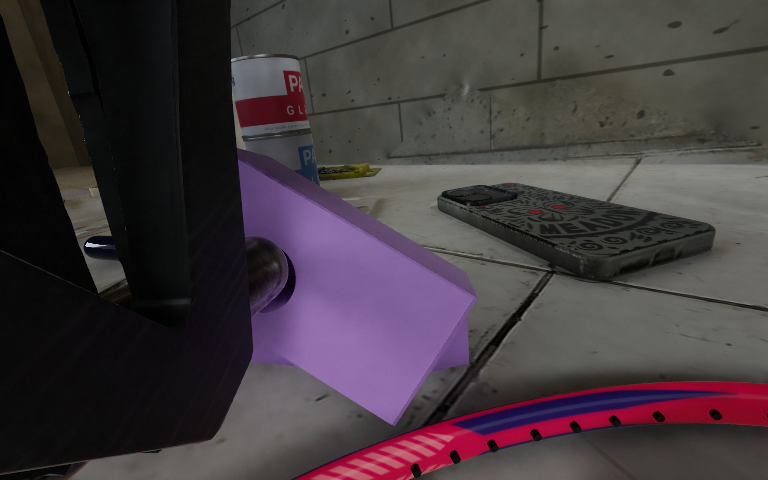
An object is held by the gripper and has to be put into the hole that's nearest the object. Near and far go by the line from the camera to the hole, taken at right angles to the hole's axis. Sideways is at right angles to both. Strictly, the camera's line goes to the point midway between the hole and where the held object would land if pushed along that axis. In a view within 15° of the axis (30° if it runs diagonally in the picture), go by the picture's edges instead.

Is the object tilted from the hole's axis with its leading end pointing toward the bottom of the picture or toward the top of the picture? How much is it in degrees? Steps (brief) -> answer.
Leading end at [262, 264]
10 mm back along its center line: [235, 281]
If it were straight, that would be at [235, 274]
The difference has a component of 6.4 px toward the bottom of the picture
At about 5.73 px/mm, that's 6.4 / 5.73 = 1.1 mm
Its rear end leans asin(1.1 / 10) = 6° that way, so its leading end points toward the top of the picture
=> up, 6°

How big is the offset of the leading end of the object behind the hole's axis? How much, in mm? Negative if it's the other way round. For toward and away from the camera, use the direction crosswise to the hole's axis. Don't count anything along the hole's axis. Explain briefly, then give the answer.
Leading end at [262, 264], hole at [260, 277]
Gap along the axis ≈ 9.3 mm
Pushed straight in, it lands at [281, 256]
Its miss has a component of 27.6 px toward the viewer
Scale that way ≈ 4.05 px/mm
Offset = 27.6 / 4.05 = 6.8 mm
=> -6.8

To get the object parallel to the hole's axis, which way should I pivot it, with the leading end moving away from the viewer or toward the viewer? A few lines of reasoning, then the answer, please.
Leading end at [262, 264]
10 mm back along its center line: [235, 281]
If it were straight, that would be at [235, 274]
The difference has a component of 3.0 px away from the viewer
At about 5.22 px/mm, that's 3.0 / 5.22 = 0.6 mm
Its rear end leans asin(0.6 / 10) = 3° that way, so its leading end points toward the viewer
=> away

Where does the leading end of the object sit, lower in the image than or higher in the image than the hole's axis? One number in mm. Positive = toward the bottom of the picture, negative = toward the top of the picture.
-2.4

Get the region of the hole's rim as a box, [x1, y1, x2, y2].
[226, 240, 295, 312]
